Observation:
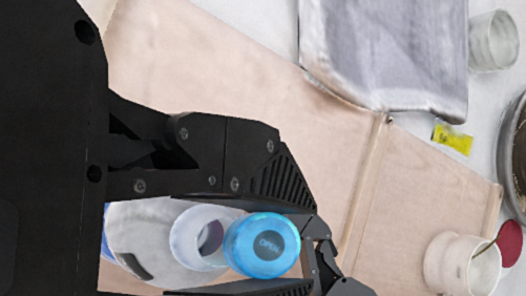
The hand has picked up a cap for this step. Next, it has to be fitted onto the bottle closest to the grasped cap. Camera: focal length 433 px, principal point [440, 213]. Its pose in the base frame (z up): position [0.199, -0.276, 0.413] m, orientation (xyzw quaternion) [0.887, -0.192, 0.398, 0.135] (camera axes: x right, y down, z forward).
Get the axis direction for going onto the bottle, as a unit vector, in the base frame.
[0.00, 0.00, -1.00]
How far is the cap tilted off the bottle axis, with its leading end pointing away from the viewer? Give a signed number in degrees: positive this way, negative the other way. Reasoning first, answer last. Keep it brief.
If it were straight, the cap would be seen about 28° from end-on
It's seen about 17° from end-on
Its rear end leans 28 - 17 = 11° toward the viewer, so its leading end points away from the viewer
Answer: 11
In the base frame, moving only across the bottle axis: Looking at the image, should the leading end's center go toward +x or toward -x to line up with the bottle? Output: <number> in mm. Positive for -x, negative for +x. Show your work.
Move toward the bottom of the picture ≈ 3.1 mm, along [-0.71, -0.70, 0.00]
Move away from the viewer ≈ -12.8 mm, along [0.70, -0.71, 0.00]
x: 3.1 × -0.71 + -12.8 × 0.7 = -11.2 mm
Answer: 11.2
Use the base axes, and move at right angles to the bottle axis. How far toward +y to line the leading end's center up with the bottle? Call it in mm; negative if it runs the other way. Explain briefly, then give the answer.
Move toward the bottom of the picture ≈ 3.1 mm, along [-0.71, -0.70, 0.00]
Move away from the viewer ≈ -12.8 mm, along [0.70, -0.71, 0.00]
y: 3.1 × -0.7 + -12.8 × -0.71 = 6.9 mm
Answer: 6.9
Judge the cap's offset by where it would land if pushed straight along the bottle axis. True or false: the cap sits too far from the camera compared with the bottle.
True
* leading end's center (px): [257, 244]
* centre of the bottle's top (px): [222, 241]
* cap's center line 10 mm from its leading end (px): [264, 245]
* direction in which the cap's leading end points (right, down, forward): [-0.64, 0.04, 0.76]
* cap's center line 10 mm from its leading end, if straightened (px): [267, 247]
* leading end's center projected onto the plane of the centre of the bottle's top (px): [249, 242]
